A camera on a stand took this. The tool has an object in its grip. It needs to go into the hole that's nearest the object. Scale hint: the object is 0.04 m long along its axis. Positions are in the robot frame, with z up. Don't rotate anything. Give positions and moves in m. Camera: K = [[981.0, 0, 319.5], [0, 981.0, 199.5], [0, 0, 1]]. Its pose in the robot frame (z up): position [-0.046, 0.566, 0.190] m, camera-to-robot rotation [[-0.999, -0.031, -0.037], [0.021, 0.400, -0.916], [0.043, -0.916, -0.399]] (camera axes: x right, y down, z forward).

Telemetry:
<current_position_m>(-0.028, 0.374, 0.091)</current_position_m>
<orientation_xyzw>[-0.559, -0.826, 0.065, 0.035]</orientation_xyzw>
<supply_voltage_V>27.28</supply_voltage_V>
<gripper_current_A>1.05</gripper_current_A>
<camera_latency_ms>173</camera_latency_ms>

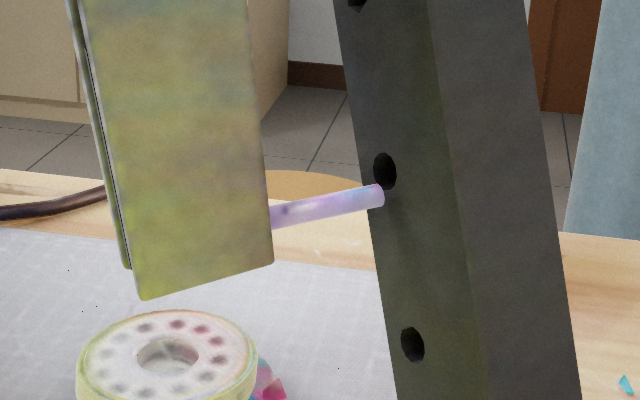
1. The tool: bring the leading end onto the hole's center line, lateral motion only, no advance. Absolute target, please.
(-0.027, 0.372, 0.095)
